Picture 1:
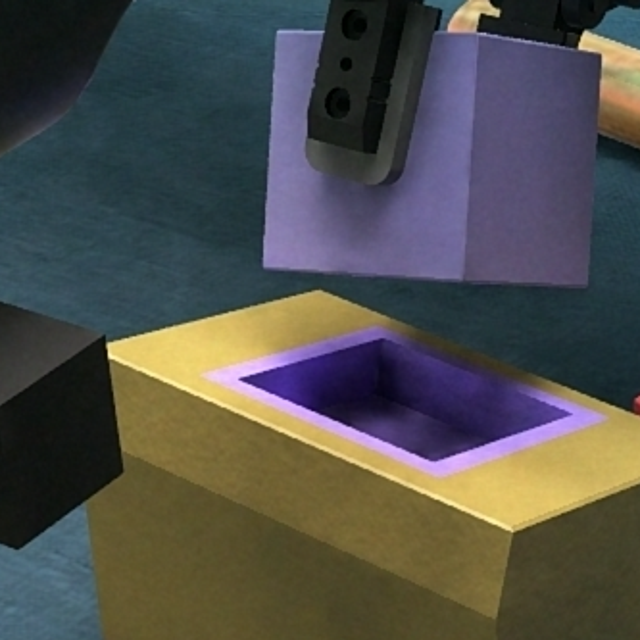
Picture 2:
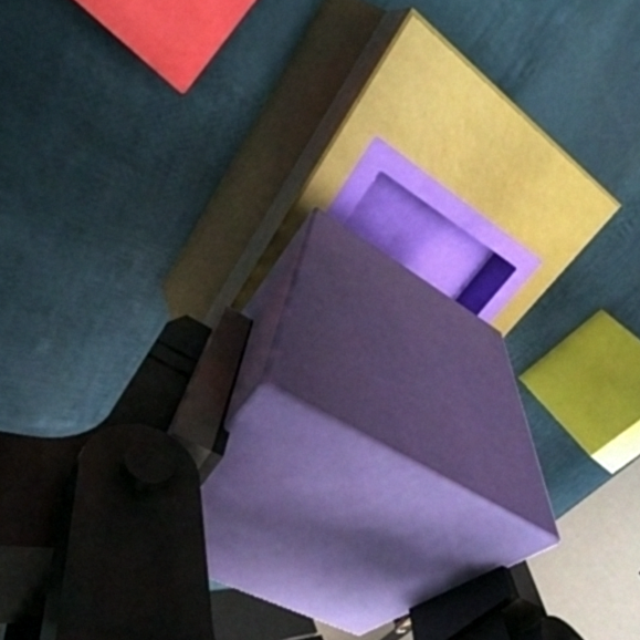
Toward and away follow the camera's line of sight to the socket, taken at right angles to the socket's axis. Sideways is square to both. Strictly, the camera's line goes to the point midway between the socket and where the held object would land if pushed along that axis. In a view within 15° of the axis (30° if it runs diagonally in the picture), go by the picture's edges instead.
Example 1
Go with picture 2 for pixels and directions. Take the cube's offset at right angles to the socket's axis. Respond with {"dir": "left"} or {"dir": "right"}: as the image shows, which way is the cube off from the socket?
{"dir": "left"}
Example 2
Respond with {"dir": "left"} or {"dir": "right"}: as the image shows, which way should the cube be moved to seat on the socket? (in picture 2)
{"dir": "right"}
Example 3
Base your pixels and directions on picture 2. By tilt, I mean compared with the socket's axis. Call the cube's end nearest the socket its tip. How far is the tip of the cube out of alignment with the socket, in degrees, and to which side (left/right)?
17.8 degrees, right
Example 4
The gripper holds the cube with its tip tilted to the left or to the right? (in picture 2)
The tip is tilted to the right.
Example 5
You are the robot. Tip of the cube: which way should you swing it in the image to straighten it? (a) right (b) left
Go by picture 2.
b
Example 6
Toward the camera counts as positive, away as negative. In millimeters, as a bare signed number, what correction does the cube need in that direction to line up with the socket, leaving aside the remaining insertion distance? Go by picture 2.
-8.5
